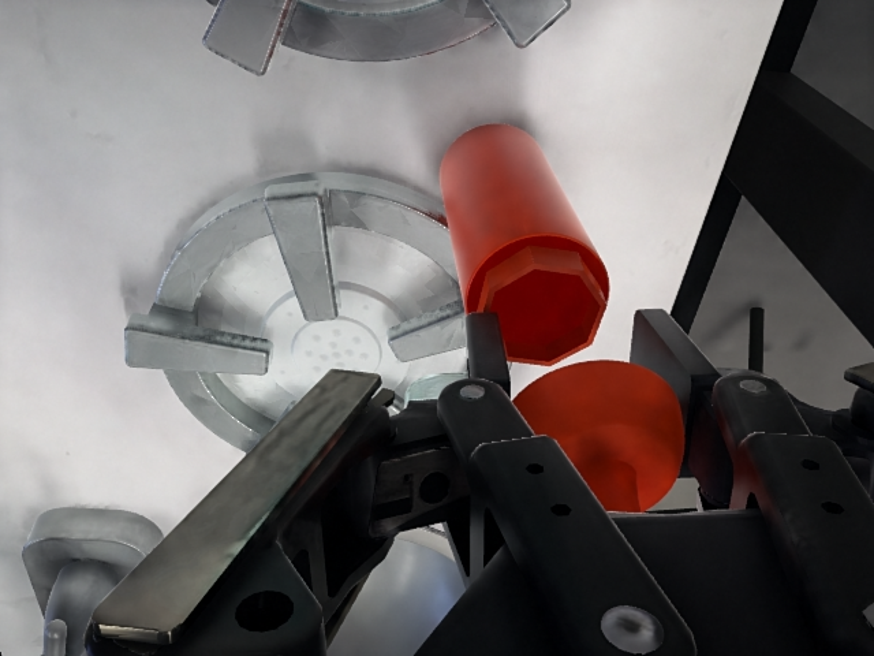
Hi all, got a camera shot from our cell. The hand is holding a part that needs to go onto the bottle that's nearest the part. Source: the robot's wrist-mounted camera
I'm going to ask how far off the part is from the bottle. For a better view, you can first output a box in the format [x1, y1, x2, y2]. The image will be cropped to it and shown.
[370, 150, 760, 540]
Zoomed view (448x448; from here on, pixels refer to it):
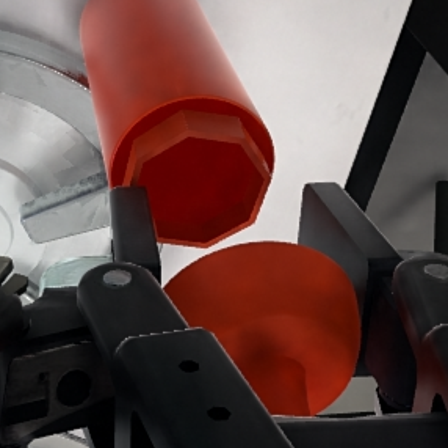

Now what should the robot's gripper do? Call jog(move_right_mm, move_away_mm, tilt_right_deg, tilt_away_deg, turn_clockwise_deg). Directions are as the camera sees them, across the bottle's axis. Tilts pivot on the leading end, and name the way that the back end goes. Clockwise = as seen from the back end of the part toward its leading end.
jog(-3.3, -4.7, 0, -1, 0)

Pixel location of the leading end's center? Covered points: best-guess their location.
[250, 319]

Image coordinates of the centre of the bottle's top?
[197, 192]

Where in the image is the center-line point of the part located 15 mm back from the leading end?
[268, 388]

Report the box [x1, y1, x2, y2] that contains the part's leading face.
[146, 239, 355, 388]

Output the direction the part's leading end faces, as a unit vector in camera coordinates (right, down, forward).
[-0.03, -0.60, 0.80]

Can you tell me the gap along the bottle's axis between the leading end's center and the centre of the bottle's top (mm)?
32.4 mm

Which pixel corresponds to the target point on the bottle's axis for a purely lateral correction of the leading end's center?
[225, 305]

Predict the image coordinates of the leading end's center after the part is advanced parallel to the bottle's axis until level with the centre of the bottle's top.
[218, 206]

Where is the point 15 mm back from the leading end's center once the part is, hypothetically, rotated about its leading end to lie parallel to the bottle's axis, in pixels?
[269, 387]
